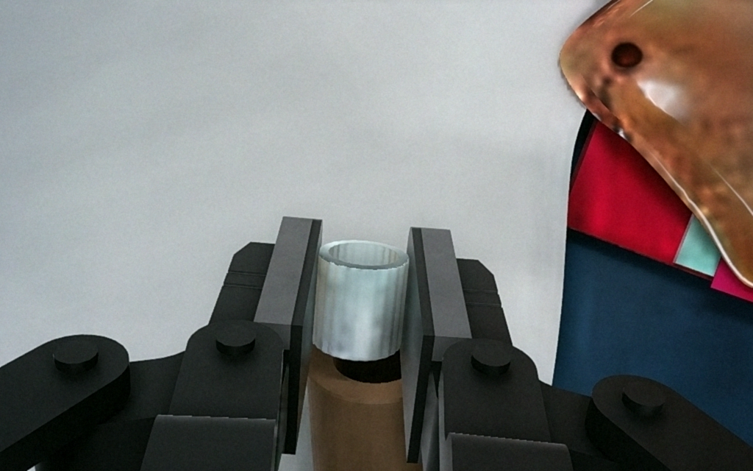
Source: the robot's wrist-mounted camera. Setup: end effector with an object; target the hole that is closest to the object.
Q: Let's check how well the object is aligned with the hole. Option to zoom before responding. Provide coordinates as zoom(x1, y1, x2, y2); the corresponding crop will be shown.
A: zoom(200, 161, 510, 471)
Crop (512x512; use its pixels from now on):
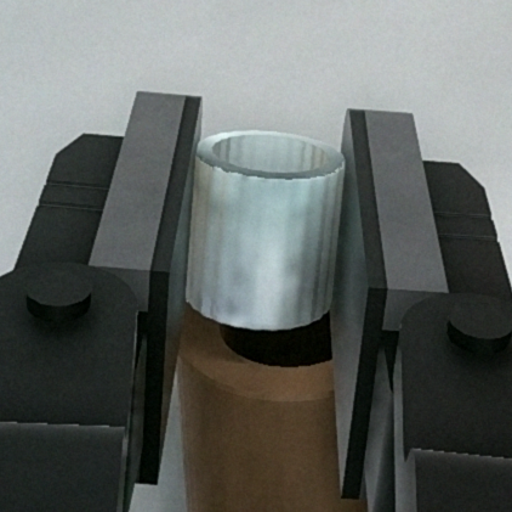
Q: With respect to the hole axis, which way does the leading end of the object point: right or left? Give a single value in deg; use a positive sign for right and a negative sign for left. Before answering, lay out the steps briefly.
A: Leading end at (257, 301)
10 mm back along its center line: (265, 212)
If it were straight, that would be at (253, 218)
The difference has a component of 11.5 px right
At about 9.69 px/mm, that's 11.5 / 9.69 = 1.2 mm
Its tail end leans asin(1.2 / 10) = 7° that way, so its leading end points left
Final answer: -7
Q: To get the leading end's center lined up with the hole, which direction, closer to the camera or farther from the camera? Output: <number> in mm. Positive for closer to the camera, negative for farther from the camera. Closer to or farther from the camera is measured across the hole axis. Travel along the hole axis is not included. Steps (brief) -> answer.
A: Leading end at (257, 301), hole at (292, 323)
Gap along the axis ≈ 7.7 mm
Pushed straight in, it lands at (259, 361)
Its miss has a component of 35.9 px closer to the camera
Scale that way ≈ 5.24 px/mm
Offset = 35.9 / 5.24 = 6.9 mm
Final answer: -6.9
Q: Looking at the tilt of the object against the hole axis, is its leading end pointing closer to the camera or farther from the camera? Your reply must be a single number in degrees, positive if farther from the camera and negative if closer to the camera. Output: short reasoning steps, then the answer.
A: If it were straight, the object would be seen about 57° from end-on
It's seen about 66° from end-on
Its tail end leans 66 - 57 = 9° farther from the camera, so its leading end points closer to the camera
Final answer: -9
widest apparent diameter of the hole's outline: 146 px
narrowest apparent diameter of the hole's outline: 83 px
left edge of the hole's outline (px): (219, 326)
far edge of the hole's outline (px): (290, 284)
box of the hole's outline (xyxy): [219, 284, 365, 367]
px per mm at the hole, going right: 8.9
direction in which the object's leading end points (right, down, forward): [-0.09, 0.95, 0.29]
